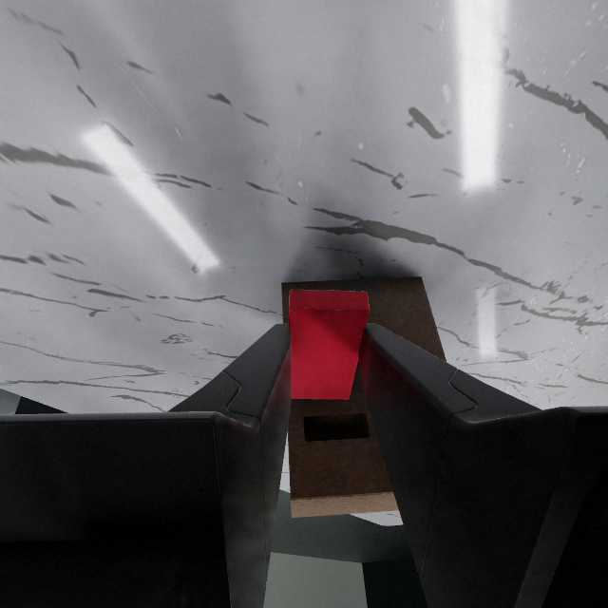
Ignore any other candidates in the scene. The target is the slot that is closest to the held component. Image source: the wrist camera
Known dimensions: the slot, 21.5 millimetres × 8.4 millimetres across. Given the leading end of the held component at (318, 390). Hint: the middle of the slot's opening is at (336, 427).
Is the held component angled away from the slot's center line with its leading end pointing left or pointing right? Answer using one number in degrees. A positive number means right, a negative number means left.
-0.3
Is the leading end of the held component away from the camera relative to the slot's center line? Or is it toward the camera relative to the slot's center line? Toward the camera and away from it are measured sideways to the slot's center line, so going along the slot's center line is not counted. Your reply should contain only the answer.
away
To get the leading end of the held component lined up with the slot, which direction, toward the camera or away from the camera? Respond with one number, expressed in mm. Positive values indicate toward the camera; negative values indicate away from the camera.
6.8
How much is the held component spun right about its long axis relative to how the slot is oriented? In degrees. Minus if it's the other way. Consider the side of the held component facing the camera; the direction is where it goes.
-4.0
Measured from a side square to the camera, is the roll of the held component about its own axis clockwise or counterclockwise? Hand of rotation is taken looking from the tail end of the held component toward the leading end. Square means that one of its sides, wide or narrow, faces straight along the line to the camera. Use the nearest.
counterclockwise
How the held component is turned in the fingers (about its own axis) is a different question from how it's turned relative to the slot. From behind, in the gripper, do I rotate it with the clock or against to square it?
against
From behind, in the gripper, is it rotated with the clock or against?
with
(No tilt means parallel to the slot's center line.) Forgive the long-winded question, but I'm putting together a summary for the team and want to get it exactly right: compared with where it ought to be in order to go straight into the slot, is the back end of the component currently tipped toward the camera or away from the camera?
Away
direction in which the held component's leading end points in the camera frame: [-0.04, 0.67, 0.74]
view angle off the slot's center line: 20.0 deg
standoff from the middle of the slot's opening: 11.4 mm
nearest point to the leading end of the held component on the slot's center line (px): (338, 414)
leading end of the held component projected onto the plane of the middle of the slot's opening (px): (316, 404)
